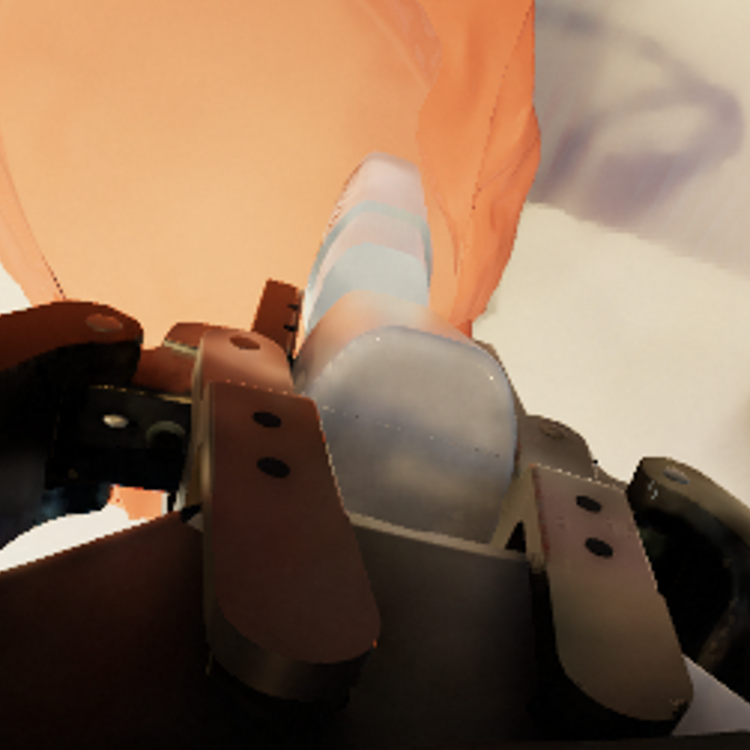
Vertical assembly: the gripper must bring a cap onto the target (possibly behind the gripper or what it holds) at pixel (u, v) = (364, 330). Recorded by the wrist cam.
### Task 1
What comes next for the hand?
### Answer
Tilt the cap's tail end 5° left and 14° to the far side, pivoting on its leading end. Move the cap 0.7 mm left. Then slide it straight on.
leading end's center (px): (361, 419)
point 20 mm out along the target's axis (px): (361, 369)
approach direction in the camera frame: [0.01, -0.32, 0.95]
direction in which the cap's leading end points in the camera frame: [-0.10, -0.08, 0.99]
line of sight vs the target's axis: 23°
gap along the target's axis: 40.2 mm
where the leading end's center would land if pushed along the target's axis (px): (367, 331)
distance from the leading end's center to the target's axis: 0.7 mm
